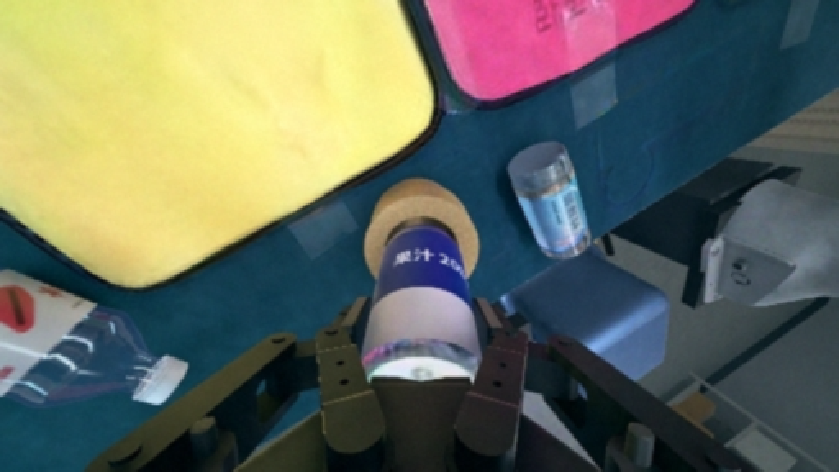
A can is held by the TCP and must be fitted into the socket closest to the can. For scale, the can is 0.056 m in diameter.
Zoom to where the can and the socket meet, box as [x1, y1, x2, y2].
[310, 160, 580, 430]
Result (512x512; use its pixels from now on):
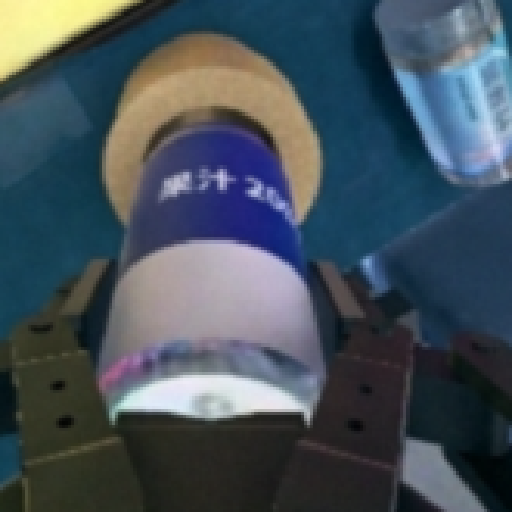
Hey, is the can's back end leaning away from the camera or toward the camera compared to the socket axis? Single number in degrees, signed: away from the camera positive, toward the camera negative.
10
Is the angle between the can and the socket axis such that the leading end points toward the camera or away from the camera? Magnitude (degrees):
toward, 10°
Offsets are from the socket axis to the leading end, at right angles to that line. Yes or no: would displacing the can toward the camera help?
No
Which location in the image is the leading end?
(212, 176)
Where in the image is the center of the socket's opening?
(211, 173)
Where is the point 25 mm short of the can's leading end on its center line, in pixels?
(212, 219)
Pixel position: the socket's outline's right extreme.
(282, 171)
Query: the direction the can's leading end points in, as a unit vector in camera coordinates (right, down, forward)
[0.01, -0.53, 0.85]
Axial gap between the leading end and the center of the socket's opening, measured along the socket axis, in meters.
Unclear at this size: roughly 0.000 to 0.013 m. A closer look would settle it.
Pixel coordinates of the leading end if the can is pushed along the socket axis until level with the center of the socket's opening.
(212, 167)
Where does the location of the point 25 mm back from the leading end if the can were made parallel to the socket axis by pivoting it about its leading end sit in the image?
(213, 209)
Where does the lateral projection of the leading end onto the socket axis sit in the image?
(212, 182)
